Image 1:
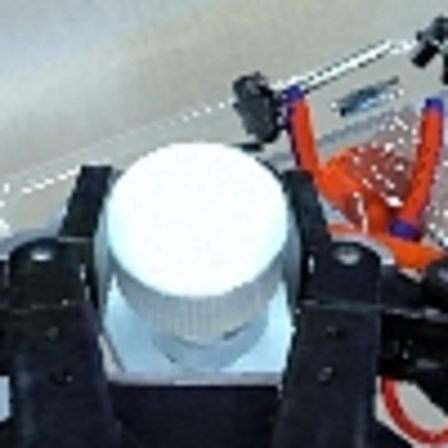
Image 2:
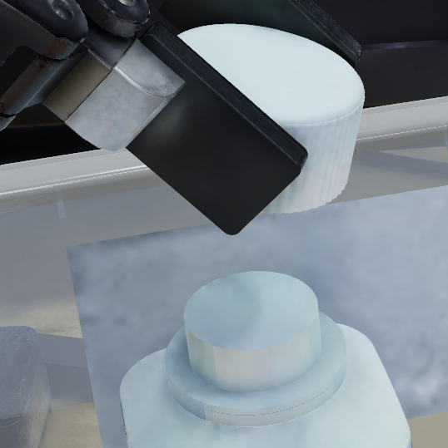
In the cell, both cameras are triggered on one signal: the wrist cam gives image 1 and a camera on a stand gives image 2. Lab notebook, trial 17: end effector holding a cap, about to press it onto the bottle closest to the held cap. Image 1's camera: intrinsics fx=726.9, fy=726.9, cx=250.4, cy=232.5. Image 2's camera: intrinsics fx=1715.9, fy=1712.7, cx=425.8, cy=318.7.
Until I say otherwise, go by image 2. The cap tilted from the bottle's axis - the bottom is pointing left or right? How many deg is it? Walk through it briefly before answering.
Bottom at [247, 160]
20 mm back along its center line: [264, 70]
If it were straight, that would be at [237, 70]
The difference has a component of 26.3 px right
At about 5.22 px/mm, that's 26.3 / 5.22 = 5.0 mm
Its upper end leans asin(5.0 / 20) = 14° that way, so its bottom points left
Answer: 14° left

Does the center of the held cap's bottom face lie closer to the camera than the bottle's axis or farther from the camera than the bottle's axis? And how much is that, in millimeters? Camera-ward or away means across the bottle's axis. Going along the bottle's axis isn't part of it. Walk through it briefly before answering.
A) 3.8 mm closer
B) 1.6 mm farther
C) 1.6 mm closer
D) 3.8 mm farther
Image 2: bottom at [247, 160], bottle at [250, 309]
Image 1: bottom at [199, 259], bottle at [208, 294]
Let g be the gap along the axis, d the offset away from image 2's camera, and s the offset to the right in image 2
s ≈ 2.6 mm
In image 2 it looks 29.6 mm out along the axis: 0.81 g + 0.58 d = 29.6
In image 1 it looks -4.6 mm across the axis (right is positive): -0.82 d - 0.57 s = -4.6
Solving: g = 33.8 mm, d = 3.8 mm
Answer: D

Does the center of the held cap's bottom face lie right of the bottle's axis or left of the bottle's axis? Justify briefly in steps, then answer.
Bottom at [247, 160], bottle at [250, 309]
Gap along the axis ≈ 33.7 mm
Pushed straight on, it lands at [261, 297]
Its miss has a component of 12.2 px right
Scale that way ≈ 4.8 px/mm
Offset = 12.2 / 4.8 = 2.5 mm
Answer: Right
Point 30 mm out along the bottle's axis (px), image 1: [216, 268]
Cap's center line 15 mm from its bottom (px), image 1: [197, 226]
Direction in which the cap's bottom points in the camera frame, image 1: [-0.03, 0.52, 0.86]
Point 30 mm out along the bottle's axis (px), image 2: [237, 187]
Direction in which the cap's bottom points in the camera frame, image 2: [-0.22, 0.81, 0.55]
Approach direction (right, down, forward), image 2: [0.03, 0.81, 0.59]
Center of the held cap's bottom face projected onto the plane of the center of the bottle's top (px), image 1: [192, 290]

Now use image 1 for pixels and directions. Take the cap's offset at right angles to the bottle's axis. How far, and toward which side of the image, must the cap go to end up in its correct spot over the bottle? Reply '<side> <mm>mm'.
right 4.5mm

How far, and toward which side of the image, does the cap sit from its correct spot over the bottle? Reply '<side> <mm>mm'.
left 4.5mm
